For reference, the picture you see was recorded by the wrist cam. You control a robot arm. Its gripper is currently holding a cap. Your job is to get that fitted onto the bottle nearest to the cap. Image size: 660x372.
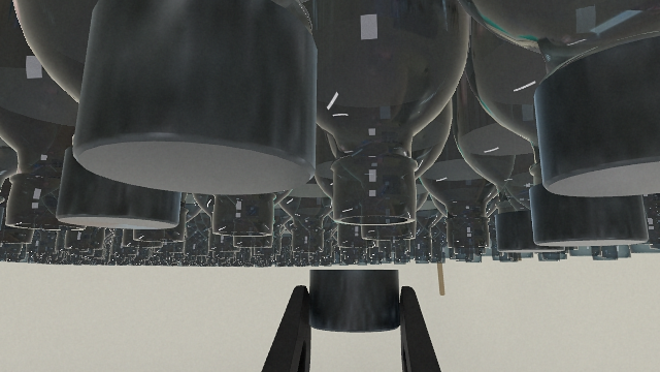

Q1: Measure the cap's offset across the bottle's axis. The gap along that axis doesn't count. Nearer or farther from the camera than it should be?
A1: farther
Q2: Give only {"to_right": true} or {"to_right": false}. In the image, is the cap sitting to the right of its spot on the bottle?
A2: {"to_right": false}
